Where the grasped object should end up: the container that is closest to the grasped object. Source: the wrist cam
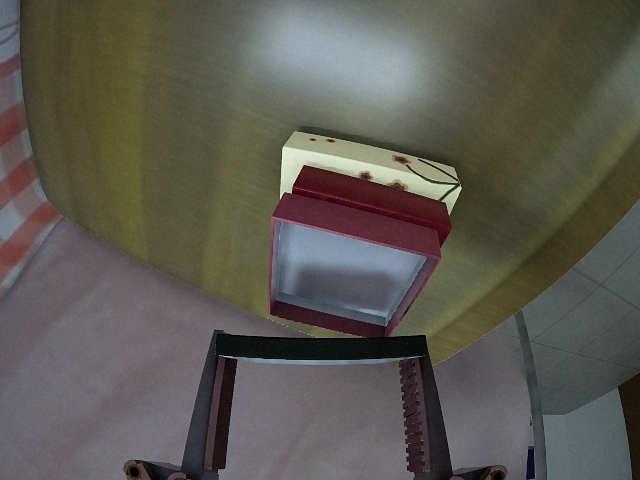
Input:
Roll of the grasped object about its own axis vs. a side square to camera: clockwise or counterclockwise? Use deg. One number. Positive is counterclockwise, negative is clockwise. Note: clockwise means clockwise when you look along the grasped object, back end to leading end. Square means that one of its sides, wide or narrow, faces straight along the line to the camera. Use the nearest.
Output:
-2
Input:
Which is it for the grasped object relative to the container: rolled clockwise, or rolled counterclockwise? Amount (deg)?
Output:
Counterclockwise, 4°
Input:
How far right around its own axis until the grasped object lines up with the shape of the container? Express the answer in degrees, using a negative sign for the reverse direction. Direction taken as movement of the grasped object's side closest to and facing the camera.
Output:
4
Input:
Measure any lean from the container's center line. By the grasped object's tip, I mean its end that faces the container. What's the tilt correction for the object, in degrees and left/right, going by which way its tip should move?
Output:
12° right
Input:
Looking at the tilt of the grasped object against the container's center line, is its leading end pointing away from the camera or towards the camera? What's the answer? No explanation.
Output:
Towards
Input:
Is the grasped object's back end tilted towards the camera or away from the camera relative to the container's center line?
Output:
Away
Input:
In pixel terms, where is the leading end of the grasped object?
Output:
[318, 346]
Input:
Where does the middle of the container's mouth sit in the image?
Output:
[340, 293]
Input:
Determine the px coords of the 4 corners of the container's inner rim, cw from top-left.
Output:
[273, 218], [438, 259], [384, 341], [269, 314]
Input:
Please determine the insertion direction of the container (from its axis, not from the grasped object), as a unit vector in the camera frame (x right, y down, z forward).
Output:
[0.19, -0.66, 0.73]
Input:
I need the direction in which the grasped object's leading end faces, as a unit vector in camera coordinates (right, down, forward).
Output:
[0.00, -0.90, 0.43]
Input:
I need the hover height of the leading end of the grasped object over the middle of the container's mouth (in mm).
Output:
35 mm
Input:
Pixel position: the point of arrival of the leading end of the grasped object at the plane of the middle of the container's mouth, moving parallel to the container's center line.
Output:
[331, 291]
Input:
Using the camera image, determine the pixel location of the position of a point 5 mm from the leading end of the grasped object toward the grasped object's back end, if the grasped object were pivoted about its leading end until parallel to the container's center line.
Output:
[316, 355]
